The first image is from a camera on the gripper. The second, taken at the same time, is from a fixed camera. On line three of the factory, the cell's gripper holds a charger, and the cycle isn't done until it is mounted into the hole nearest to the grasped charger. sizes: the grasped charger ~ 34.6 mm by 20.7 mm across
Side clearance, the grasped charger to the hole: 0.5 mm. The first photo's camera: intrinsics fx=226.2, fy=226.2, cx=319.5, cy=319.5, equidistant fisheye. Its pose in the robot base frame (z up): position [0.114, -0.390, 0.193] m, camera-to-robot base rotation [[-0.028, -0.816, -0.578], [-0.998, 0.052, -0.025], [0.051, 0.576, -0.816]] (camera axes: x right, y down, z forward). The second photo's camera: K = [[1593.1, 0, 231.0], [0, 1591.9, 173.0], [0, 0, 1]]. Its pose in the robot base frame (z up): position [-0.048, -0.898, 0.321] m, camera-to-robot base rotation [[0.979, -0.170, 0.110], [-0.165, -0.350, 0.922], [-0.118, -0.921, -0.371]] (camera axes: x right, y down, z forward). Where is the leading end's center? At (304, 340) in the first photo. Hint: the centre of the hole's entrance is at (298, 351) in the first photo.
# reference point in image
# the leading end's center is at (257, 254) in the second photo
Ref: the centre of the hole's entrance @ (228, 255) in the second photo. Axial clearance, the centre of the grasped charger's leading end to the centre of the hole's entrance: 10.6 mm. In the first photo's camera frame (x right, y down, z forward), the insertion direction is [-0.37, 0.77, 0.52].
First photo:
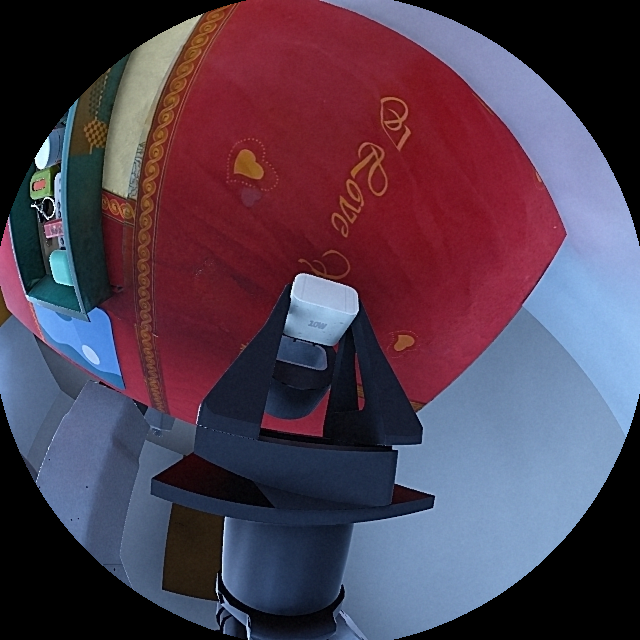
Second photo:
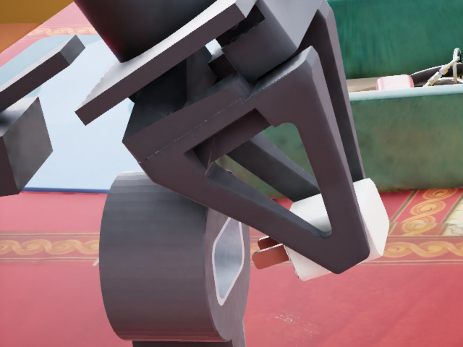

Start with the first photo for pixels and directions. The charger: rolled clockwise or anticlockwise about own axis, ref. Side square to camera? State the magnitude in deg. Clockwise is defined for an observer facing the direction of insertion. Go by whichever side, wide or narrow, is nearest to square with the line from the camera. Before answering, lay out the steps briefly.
Across its leading end, its midline runs from (293, 338) to (314, 343)
Square to the camera, that would run from (294, 336) to (314, 345)
So it's rolled about 14° anticlockwise
Answer: anticlockwise, 14 degrees
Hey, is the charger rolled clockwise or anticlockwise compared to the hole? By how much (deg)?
clockwise, 2 degrees
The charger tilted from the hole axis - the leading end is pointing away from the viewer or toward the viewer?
away
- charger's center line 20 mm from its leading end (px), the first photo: (312, 323)
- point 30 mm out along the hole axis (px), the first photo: (314, 317)
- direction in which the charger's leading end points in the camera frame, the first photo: [-0.30, 0.59, 0.75]
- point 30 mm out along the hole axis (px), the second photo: (309, 255)
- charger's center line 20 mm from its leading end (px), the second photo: (308, 238)
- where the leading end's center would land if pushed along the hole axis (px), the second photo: (228, 254)
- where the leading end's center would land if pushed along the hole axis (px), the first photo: (298, 352)
